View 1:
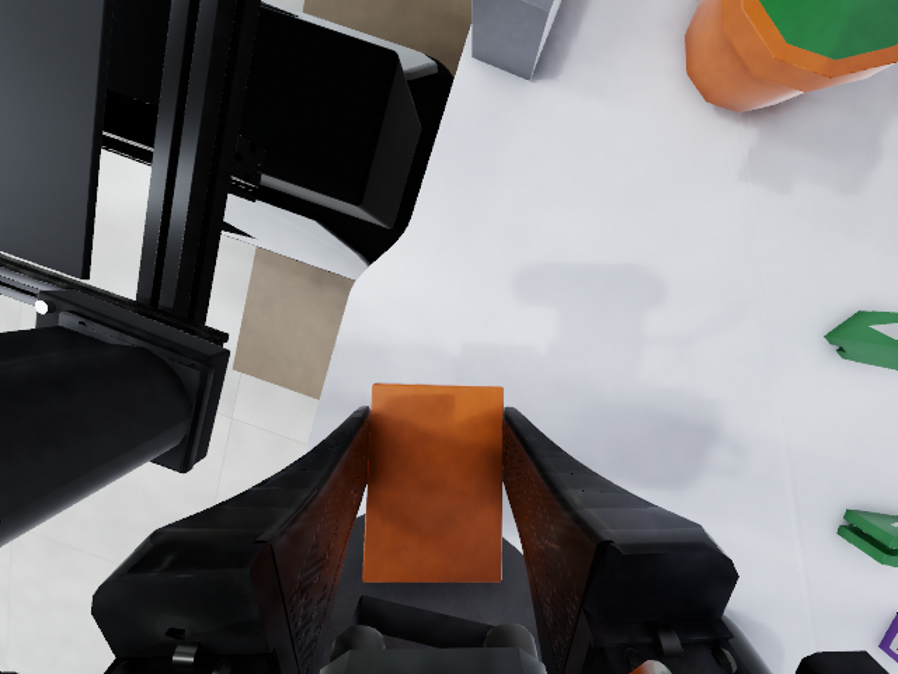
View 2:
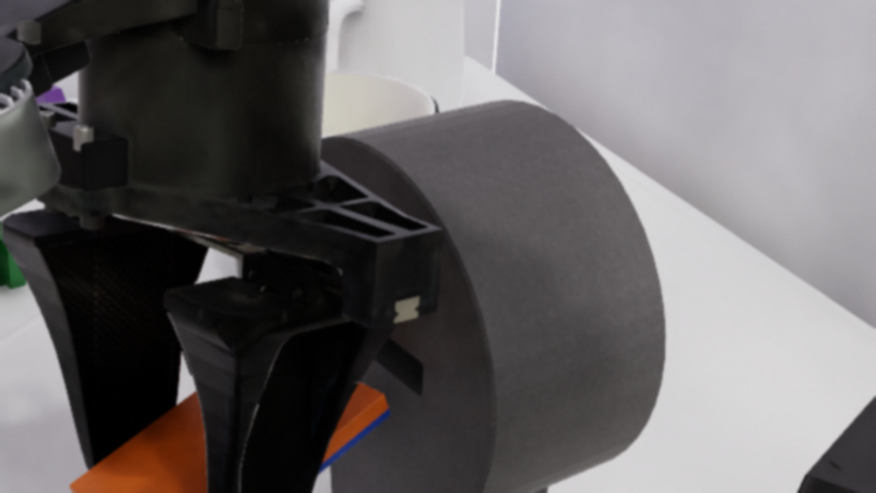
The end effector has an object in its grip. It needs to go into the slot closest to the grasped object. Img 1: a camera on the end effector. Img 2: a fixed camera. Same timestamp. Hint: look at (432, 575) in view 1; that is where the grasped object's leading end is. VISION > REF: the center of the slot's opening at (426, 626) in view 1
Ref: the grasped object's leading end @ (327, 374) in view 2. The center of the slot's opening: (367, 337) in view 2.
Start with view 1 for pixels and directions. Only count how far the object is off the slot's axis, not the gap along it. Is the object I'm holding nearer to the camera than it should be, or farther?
It's farther than it should be.
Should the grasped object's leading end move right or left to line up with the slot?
right
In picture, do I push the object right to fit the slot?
Yes
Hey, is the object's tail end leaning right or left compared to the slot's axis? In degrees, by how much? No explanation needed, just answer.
left, 11 deg
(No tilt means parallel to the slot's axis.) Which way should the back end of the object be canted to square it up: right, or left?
It should be canted right.
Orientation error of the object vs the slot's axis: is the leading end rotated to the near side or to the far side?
near side
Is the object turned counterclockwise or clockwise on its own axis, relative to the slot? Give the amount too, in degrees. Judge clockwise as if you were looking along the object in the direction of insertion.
counterclockwise, 5 deg
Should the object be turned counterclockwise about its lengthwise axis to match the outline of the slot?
no
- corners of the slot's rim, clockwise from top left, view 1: (360, 594), (498, 627), (501, 663), (349, 626)
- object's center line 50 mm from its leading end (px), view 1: (436, 436)
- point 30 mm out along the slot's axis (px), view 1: (441, 557)
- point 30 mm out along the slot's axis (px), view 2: (274, 367)
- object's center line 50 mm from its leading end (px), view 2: (187, 484)
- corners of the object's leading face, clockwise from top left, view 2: (267, 335), (385, 392), (392, 415), (274, 357)
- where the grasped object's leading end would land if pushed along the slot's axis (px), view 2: (369, 360)
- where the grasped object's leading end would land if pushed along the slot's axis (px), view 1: (426, 605)
